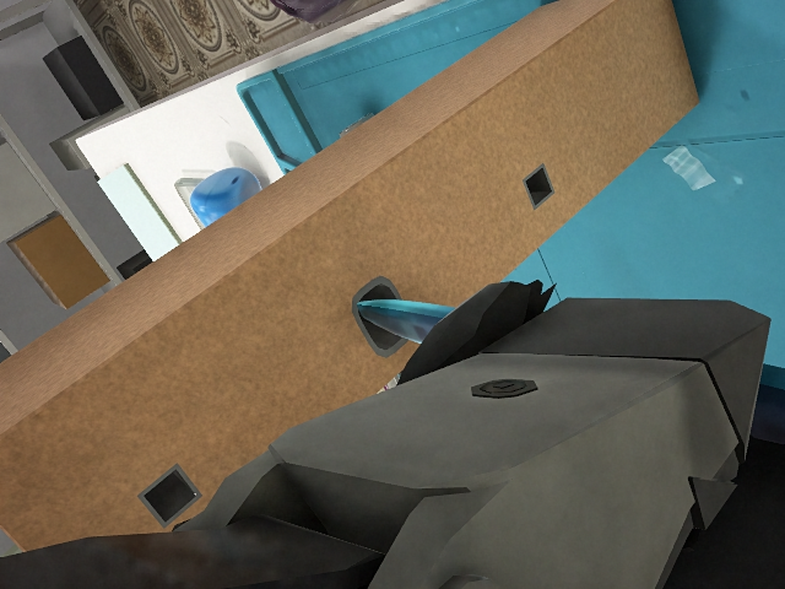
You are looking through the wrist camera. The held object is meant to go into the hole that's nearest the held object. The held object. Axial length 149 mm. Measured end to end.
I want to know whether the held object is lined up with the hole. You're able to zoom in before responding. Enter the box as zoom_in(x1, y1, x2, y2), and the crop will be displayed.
zoom_in(240, 220, 450, 430)
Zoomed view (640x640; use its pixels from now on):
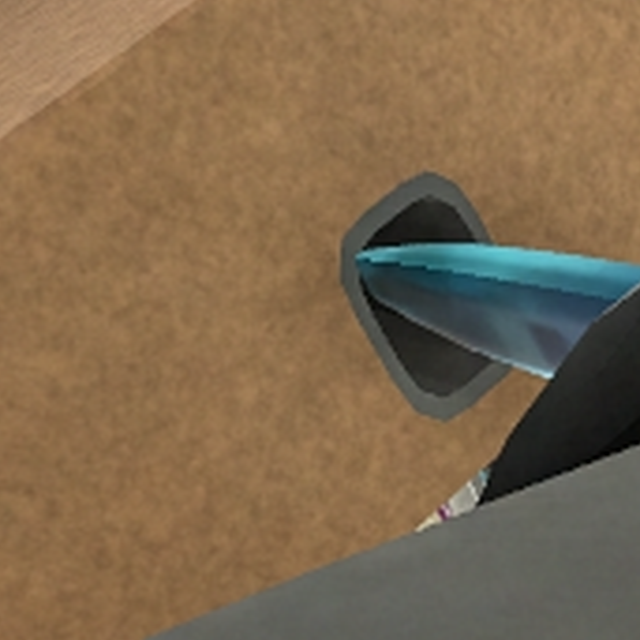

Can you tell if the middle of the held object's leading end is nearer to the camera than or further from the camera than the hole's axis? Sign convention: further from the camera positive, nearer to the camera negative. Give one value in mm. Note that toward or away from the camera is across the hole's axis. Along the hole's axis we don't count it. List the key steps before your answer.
Leading end at (371, 275), hole at (436, 297)
Gap along the axis ≈ 3.8 mm
Pushed straight in, it lands at (338, 268)
Its miss has a component of 101.3 px nearer to the camera
Scale that way ≈ 13.07 px/mm
Offset = 101.3 / 13.07 = 7.8 mm
=> -7.8

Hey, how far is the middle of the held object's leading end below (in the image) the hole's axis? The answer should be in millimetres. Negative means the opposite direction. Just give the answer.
-0.5

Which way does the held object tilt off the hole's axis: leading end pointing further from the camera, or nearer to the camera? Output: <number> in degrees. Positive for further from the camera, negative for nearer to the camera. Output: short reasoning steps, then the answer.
Leading end at (371, 275)
10 mm back along its center line: (465, 297)
If it were straight, that would be at (465, 295)
The difference has a component of 0.0 px further from the camera
At about 14.15 px/mm, that's 0.0 / 14.15 = 0.0 mm
Its tail end leans asin(0.0 / 10) = 0° that way
=> 0

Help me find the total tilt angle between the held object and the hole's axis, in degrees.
1
